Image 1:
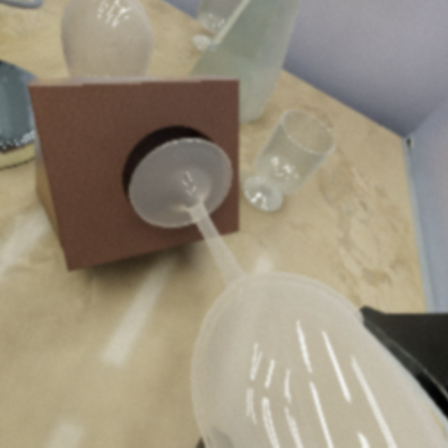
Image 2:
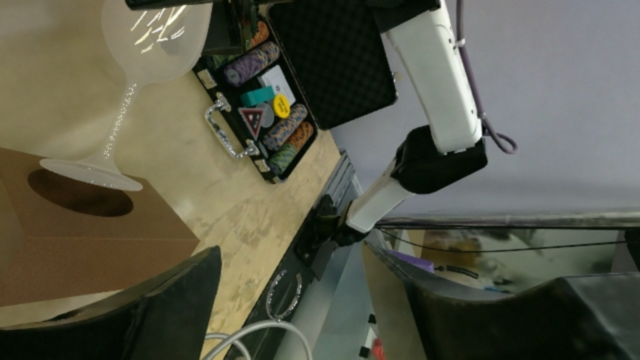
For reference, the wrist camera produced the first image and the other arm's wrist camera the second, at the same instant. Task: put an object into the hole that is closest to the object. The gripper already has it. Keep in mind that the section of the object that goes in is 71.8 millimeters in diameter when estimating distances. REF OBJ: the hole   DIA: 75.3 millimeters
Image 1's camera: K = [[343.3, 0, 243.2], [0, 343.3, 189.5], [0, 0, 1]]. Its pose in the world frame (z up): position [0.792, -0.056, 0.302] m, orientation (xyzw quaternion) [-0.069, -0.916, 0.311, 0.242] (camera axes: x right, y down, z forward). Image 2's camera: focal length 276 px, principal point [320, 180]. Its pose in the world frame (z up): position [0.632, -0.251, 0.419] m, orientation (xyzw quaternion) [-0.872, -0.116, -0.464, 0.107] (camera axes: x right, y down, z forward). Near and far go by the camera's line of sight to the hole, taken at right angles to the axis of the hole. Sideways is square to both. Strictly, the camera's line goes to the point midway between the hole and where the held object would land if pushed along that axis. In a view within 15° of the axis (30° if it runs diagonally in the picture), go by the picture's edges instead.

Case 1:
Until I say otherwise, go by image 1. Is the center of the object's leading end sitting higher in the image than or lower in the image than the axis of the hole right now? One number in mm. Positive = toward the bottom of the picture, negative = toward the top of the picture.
0
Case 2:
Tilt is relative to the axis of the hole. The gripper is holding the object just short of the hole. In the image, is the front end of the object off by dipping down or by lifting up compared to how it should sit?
up
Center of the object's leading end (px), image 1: [182, 184]
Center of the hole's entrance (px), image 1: [176, 177]
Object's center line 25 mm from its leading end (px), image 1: [194, 205]
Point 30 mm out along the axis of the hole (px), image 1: [189, 191]
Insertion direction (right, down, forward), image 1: [-0.45, -0.33, 0.83]
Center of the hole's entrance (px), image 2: [86, 192]
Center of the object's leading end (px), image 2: [95, 177]
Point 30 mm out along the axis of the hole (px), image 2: [103, 163]
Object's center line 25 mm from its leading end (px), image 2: [106, 150]
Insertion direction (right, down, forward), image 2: [-0.55, 0.83, 0.06]
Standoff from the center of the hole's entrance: 15 mm
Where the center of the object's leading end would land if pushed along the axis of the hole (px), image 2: [86, 192]
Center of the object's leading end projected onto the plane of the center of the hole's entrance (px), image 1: [176, 177]
